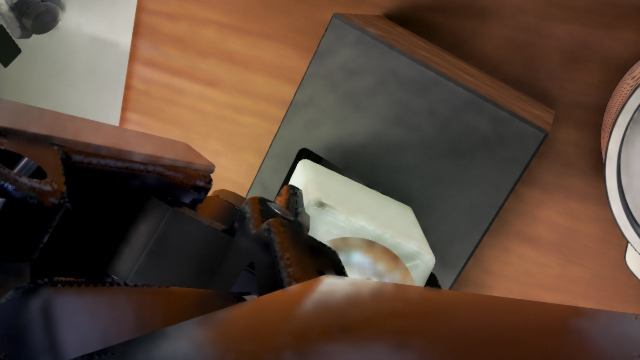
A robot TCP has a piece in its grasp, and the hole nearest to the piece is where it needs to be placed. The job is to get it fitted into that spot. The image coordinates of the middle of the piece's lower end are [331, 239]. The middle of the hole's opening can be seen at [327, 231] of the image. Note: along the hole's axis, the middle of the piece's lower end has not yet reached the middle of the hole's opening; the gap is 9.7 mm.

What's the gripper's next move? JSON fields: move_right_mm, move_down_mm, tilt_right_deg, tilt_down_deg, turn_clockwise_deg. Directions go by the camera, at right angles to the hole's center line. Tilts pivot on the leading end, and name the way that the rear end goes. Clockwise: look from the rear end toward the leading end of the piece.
{"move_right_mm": -4.5, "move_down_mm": 0.7, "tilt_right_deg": -21, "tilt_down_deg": 6, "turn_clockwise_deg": 3}
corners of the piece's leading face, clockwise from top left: [301, 156], [415, 208], [361, 320], [248, 269]
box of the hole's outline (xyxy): [249, 144, 413, 315]
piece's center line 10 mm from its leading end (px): [333, 246]
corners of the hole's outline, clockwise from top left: [301, 144], [413, 211], [353, 315], [249, 248]
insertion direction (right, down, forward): [0.33, -0.20, 0.92]
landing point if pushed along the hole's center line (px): [342, 230]
